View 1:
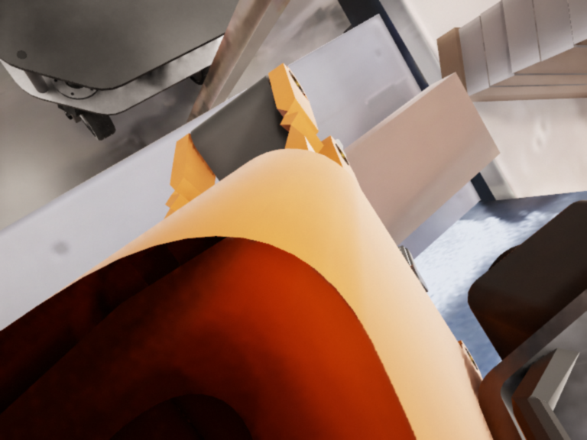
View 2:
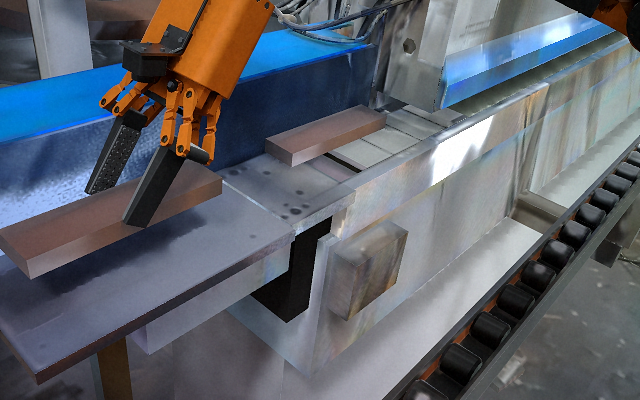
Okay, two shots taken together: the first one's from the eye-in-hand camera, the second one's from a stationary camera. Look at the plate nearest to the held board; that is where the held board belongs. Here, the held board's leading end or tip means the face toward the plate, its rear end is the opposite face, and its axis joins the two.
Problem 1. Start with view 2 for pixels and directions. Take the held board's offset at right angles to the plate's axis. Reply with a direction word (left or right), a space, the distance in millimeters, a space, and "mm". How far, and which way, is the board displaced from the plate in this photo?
left 13.5 mm
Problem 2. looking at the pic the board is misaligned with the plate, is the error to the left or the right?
to the left
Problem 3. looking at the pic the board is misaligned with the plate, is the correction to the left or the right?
to the right
